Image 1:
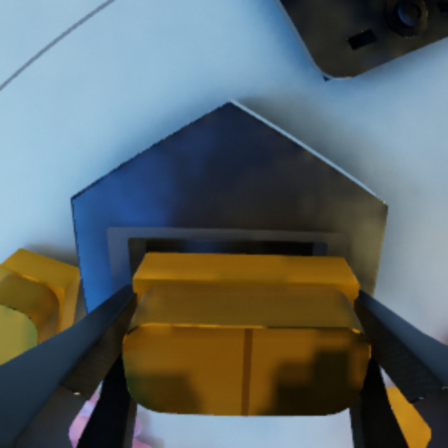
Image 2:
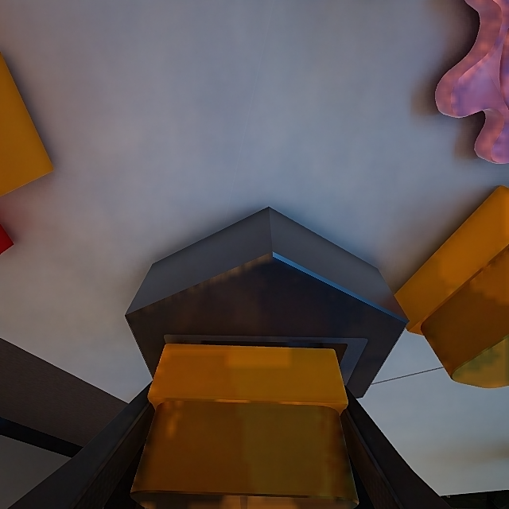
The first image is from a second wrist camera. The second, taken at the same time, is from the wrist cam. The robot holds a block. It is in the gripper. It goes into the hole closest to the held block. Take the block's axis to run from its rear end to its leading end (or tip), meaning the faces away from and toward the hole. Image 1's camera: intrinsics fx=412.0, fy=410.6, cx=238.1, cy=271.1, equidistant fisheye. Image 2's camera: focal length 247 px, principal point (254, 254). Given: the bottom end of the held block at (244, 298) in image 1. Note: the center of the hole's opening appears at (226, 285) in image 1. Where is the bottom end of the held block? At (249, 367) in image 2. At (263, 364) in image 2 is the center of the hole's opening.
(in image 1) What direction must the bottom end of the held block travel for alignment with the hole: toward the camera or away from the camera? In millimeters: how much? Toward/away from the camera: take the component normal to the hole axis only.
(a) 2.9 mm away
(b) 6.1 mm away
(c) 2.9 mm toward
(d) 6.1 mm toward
c
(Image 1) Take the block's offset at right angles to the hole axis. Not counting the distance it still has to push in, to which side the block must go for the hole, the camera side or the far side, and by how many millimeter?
To the camera side, 2.9 mm.
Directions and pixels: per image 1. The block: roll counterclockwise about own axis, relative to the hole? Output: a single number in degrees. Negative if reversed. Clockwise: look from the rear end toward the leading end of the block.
-0.1
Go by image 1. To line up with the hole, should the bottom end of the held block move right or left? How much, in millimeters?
left, 6.0 mm
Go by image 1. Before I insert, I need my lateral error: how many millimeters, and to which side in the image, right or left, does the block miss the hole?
6.0 mm, right
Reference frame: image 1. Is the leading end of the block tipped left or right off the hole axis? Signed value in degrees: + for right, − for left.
-0.8
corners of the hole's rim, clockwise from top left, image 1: (127, 237), (327, 242), (316, 328), (135, 322)
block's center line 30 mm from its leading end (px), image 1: (245, 353)
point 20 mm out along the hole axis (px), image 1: (223, 317)
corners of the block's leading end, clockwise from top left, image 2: (164, 342), (335, 348), (320, 388), (178, 383)
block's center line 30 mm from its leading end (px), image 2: (245, 462)
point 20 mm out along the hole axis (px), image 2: (265, 417)
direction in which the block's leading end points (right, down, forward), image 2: [0.02, -0.60, 0.80]
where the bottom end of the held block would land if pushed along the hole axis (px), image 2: (249, 360)
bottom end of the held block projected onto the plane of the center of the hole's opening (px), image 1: (244, 293)
